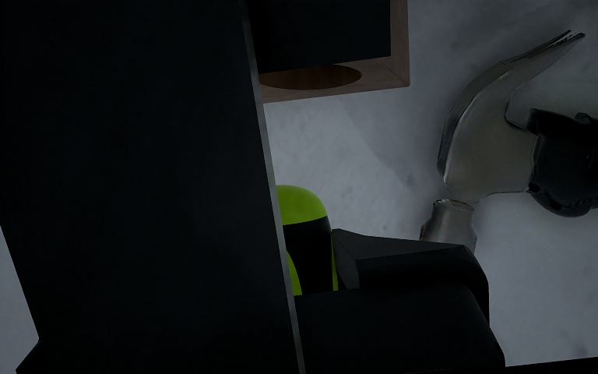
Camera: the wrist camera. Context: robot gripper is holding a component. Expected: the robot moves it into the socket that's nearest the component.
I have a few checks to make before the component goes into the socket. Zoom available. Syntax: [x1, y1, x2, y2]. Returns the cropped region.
[130, 0, 420, 290]
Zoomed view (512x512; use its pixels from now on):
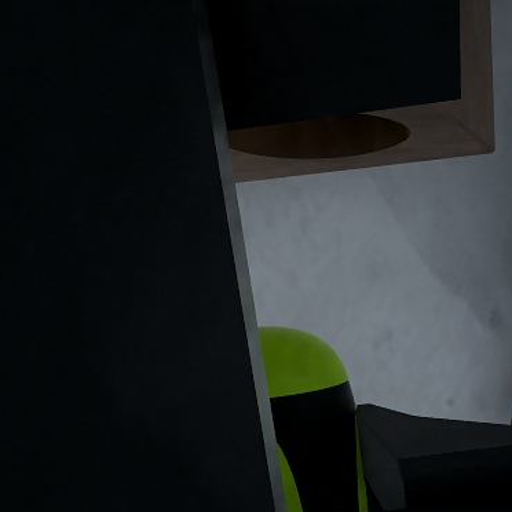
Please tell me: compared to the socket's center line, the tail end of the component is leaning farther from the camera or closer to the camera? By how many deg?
8 degrees farther
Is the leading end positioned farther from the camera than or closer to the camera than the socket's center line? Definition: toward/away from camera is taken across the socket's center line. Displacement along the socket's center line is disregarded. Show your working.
Leading end at (260, 326), socket at (314, 137)
Gap along the axis ≈ 28.7 mm
Pushed straight in, it lands at (257, 144)
Its miss has a component of 6.3 px farther from the camera
Scale that way ≈ 1.57 px/mm
Offset = 6.3 / 1.57 = 4.0 mm
Answer: farther
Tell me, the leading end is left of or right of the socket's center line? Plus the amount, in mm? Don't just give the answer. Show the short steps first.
Leading end at (260, 326), socket at (314, 137)
Gap along the axis ≈ 28.7 mm
Pushed straight in, it lands at (257, 144)
Its miss has a component of 57.1 px left
Scale that way ≈ 6.43 px/mm
Offset = 57.1 / 6.43 = 8.9 mm
Answer: 8.9 mm left
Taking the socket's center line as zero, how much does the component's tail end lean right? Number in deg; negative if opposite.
5
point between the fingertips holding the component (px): (279, 460)
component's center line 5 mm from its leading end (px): (264, 358)
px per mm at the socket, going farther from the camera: 1.6
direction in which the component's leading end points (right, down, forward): [-0.11, -0.99, -0.08]
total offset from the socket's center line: 9.7 mm
